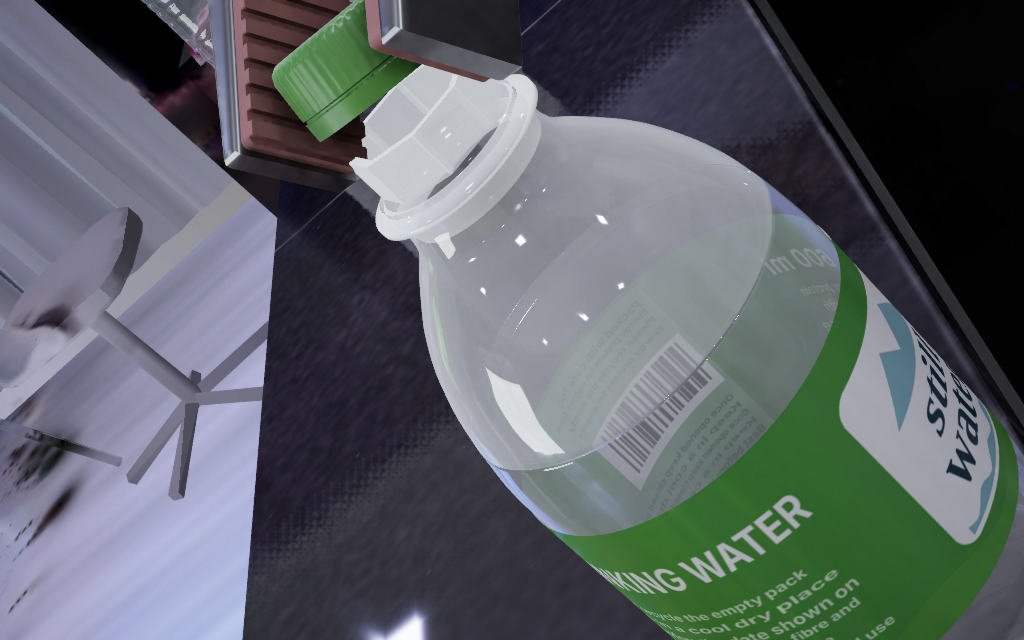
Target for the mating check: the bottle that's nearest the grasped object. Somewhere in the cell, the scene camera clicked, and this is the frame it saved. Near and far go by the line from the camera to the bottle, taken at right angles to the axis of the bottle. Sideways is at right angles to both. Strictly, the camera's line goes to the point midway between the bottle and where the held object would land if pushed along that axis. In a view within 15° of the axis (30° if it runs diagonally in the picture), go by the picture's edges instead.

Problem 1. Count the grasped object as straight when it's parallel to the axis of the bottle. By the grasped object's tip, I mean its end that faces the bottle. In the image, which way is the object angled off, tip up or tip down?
Tip down
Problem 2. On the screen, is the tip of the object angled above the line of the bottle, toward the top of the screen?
No
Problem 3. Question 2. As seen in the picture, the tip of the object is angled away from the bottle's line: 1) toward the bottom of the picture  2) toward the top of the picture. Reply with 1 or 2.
1
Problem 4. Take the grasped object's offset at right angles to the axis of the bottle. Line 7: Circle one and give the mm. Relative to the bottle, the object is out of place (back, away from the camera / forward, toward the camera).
Forward, toward the camera, 5.7 mm
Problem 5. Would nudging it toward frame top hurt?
Yes
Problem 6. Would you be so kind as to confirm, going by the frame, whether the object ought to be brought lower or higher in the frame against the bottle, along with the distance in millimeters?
Lower, 2.7 mm
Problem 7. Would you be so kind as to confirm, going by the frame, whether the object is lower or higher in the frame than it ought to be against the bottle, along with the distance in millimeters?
Higher, 2.7 mm
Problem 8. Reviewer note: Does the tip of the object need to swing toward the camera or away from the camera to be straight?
The tip needs to swing 14° away from the camera.
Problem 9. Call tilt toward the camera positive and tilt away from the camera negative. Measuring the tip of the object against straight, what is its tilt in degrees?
+14°
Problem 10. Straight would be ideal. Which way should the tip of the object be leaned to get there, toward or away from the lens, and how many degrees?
Away from the lens, 14°
